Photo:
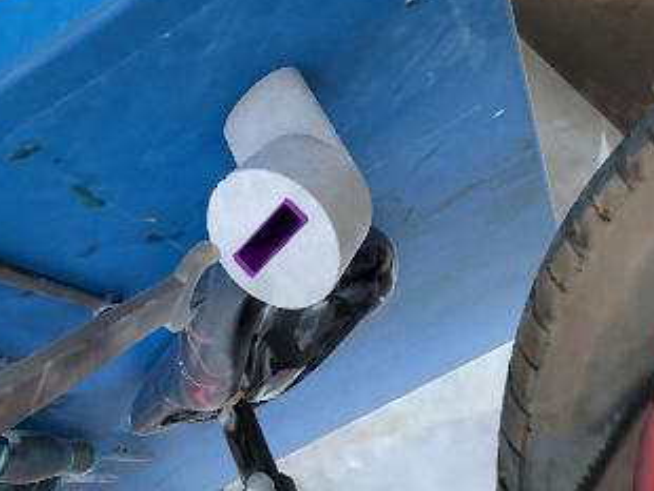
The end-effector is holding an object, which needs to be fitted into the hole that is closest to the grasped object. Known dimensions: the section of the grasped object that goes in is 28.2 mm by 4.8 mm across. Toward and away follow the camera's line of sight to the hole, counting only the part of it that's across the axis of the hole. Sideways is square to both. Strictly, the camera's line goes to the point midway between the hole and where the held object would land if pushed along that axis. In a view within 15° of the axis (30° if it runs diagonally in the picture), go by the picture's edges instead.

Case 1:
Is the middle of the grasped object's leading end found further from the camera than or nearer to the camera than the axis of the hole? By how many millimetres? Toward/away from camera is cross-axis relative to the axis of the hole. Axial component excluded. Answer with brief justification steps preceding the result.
Leading end at (207, 275), hole at (269, 239)
Gap along the axis ≈ 29.0 mm
Pushed straight in, it lands at (247, 234)
Its miss has a component of 13.0 px further from the camera
Scale that way ≈ 2.14 px/mm
Offset = 13.0 / 2.14 = 6.1 mm
Final answer: 6.1 mm further
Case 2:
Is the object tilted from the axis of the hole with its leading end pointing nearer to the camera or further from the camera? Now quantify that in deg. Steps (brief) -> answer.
Leading end at (207, 275)
50 mm back along its center line: (128, 324)
If it were straight, that would be at (113, 373)
The difference has a component of 35.0 px nearer to the camera
At about 2.5 px/mm, that's 35.0 / 2.5 = 14.0 mm
Its tail end leans asin(14.0 / 50) = 16° that way, so its leading end points further from the camera
Final answer: 16 degrees further
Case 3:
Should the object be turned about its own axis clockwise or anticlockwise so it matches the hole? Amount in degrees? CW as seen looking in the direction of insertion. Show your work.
Across its leading end, its midline runs from (201, 271) to (213, 279)
Matched to the hole, that would run from (202, 269) to (212, 281)
So it's rolled about 21° anticlockwise
Final answer: 21 degrees clockwise
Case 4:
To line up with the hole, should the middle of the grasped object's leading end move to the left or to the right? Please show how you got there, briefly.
Leading end at (207, 275), hole at (269, 239)
Gap along the axis ≈ 29.0 mm
Pushed straight in, it lands at (247, 234)
Its miss has a component of 19.2 px to the left
Scale that way ≈ 2.92 px/mm
Offset = 19.2 / 2.92 = 6.6 mm
Final answer: Right
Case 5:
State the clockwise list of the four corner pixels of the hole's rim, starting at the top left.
(284, 202), (303, 222), (254, 273), (236, 254)
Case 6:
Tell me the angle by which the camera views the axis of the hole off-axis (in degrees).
39
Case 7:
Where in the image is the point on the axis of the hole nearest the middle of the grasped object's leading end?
(231, 281)
